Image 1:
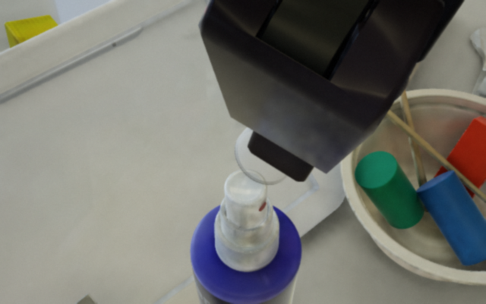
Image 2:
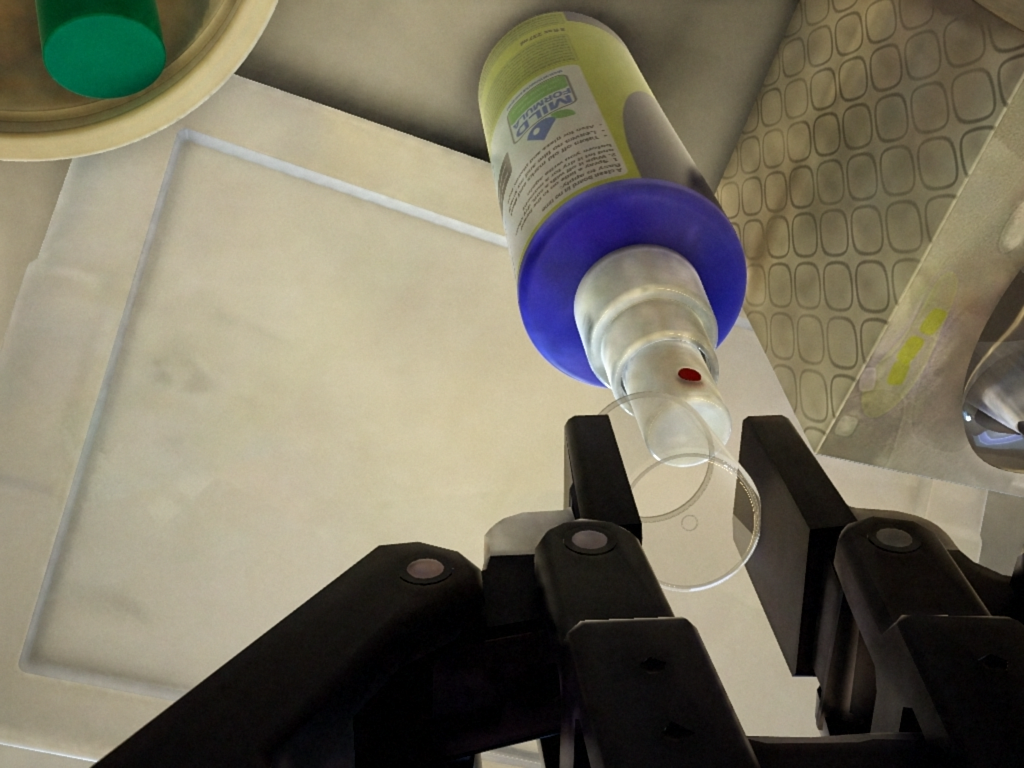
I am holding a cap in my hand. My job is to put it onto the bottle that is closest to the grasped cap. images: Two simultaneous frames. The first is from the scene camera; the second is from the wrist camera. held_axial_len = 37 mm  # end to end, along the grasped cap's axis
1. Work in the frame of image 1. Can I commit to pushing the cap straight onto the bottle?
Not yet. Swing the cap's back end 21 deg to the left and 8 deg further from the camera, pivoting on its leading end. Move the cap 6.3 mm to the left and 7.6 mm nearer to the camera. Then slide it straight on.
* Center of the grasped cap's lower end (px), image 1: [264, 155]
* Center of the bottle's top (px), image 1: [245, 185]
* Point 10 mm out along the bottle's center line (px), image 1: [246, 171]
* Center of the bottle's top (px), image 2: [689, 433]
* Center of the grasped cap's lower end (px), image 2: [647, 457]
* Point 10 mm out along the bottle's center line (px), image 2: [702, 467]
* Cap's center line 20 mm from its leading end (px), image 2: [668, 489]
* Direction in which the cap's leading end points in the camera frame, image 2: [-0.04, -0.19, 0.98]
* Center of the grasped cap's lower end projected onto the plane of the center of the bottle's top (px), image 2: [637, 426]
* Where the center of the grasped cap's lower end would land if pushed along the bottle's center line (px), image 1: [263, 169]
